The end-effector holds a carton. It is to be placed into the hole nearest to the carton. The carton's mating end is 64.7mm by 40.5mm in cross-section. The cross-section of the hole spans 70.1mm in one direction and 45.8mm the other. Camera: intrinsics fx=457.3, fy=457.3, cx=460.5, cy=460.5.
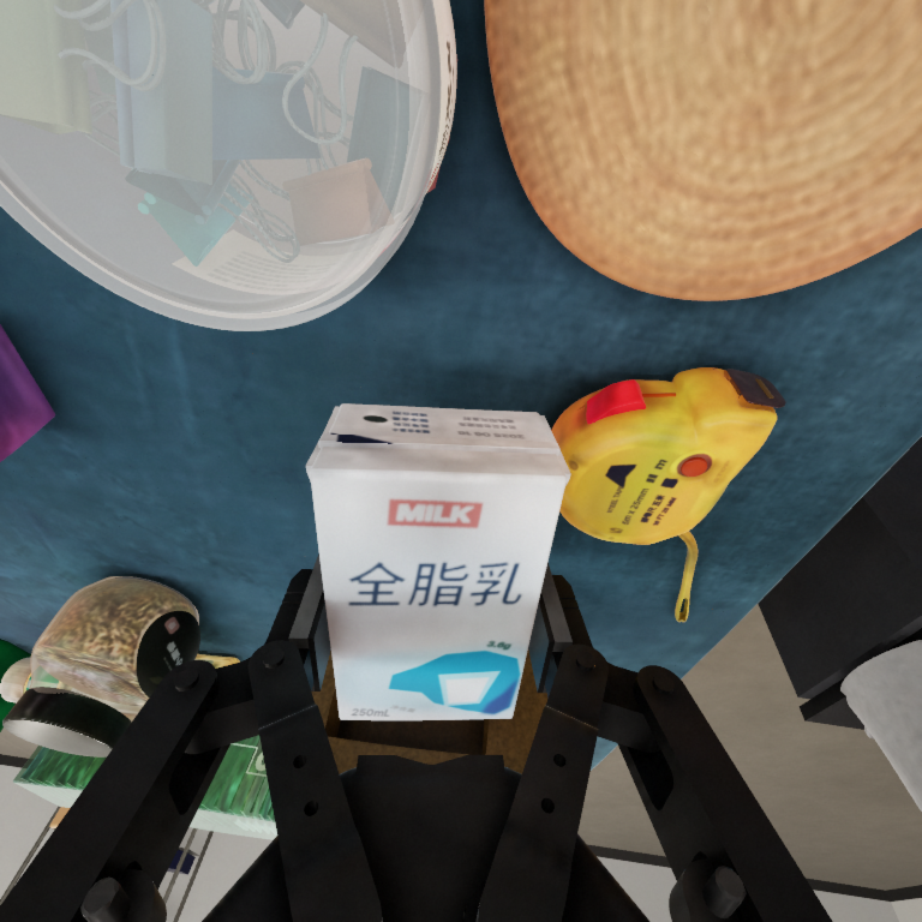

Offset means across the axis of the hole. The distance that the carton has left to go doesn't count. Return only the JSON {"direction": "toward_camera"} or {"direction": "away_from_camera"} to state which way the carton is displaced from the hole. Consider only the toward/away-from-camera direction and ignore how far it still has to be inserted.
{"direction": "toward_camera"}
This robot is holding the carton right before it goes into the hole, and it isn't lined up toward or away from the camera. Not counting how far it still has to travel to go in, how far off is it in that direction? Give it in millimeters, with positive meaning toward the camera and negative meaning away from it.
+5.3 mm
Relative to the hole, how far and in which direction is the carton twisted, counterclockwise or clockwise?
It's twisted 7° counterclockwise.
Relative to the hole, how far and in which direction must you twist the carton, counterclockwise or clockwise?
Twist it 7° clockwise.
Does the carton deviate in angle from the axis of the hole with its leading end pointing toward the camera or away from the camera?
Toward
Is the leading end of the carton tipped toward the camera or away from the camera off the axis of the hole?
Toward
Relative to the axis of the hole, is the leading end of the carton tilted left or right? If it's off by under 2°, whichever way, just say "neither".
neither
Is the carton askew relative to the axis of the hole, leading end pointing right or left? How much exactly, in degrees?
Left, 1°
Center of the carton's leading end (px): (428, 671)
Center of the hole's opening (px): (413, 690)
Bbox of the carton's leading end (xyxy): [338, 628, 513, 722]
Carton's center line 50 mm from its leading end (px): (433, 581)
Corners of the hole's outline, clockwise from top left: (351, 633), (492, 651), (487, 758), (320, 736)
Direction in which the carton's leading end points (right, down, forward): [-0.07, 0.85, 0.52]
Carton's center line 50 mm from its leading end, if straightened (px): (430, 604)
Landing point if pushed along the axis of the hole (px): (427, 702)
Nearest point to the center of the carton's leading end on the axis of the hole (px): (412, 659)
